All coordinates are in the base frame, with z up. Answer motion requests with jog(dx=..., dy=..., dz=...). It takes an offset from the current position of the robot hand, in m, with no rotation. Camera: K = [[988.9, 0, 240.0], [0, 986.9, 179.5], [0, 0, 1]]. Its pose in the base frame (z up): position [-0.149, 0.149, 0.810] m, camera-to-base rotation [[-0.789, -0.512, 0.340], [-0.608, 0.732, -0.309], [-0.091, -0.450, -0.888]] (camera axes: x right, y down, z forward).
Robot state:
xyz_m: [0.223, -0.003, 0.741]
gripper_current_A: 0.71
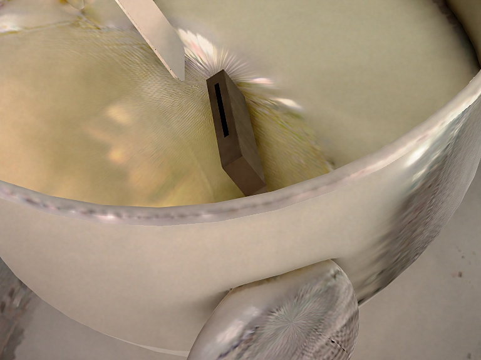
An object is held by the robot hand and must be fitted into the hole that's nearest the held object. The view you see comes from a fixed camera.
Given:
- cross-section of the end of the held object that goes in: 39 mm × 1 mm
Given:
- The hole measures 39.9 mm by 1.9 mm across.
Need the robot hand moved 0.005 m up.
jog(dx=0.000, dy=0.000, dz=0.005)
